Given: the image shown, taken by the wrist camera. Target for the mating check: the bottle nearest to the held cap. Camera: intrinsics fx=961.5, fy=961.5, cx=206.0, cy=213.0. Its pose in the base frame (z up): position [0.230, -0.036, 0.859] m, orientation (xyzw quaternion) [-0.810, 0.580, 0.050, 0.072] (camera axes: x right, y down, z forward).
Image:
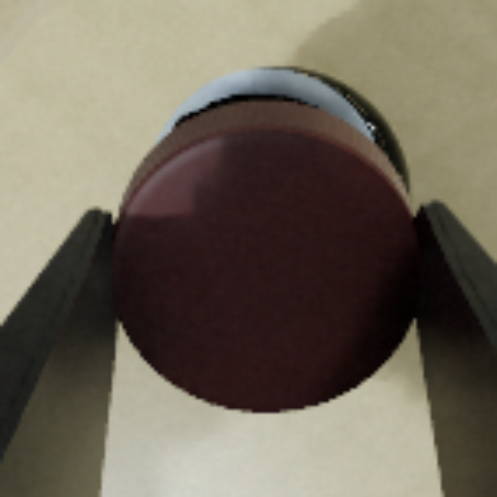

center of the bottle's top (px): [261, 185]
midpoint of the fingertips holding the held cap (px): [255, 221]
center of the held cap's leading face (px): [264, 244]
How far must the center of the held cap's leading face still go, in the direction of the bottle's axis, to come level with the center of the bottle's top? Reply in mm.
Unclear from nearly end-on: about 2 to 17 mm. A side view would settle it.
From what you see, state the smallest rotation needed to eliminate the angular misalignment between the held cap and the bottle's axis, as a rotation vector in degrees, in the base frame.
[-14, 21, 0]
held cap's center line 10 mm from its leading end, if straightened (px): [255, 242]
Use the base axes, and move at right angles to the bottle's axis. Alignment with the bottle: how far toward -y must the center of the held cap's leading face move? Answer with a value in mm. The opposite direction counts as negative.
-5
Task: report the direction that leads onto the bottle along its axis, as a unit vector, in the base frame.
[0.00, 0.00, -1.00]
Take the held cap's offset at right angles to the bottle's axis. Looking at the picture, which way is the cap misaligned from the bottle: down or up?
Down
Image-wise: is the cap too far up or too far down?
Too far down
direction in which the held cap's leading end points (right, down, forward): [0.05, -0.36, 0.93]
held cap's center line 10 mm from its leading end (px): [265, 275]
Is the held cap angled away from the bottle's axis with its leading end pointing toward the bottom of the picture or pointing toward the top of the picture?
up
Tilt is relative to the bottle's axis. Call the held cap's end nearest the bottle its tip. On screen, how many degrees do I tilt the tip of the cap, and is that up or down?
25°, down
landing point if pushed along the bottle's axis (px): [273, 246]
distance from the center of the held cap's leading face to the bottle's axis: 9 mm
